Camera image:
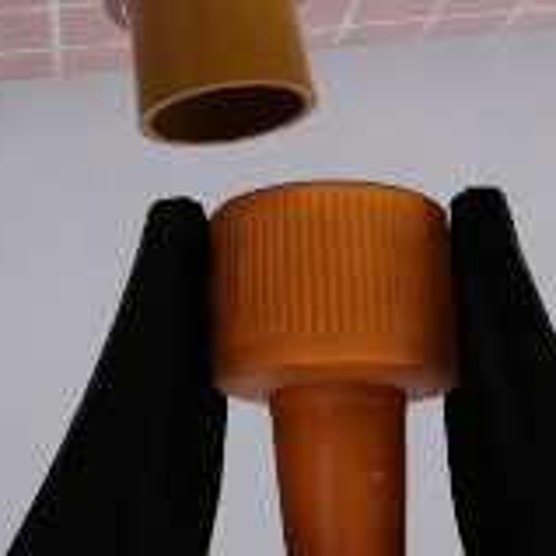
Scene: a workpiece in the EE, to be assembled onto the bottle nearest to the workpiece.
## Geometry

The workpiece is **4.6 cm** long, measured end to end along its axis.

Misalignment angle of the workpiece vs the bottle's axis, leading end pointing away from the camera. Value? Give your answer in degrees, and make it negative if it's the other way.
5

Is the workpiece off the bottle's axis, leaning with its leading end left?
No

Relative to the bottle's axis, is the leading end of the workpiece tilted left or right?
Right

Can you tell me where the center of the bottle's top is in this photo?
(228, 115)

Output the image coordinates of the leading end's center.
(328, 221)

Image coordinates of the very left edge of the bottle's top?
(137, 130)

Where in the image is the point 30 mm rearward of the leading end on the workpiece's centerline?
(339, 491)

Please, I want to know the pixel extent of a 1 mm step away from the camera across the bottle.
2.4

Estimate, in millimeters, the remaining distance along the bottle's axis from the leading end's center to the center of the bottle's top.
16.1 mm

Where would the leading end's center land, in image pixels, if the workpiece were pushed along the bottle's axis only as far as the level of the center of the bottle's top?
(306, 103)

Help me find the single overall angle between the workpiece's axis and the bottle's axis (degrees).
10°
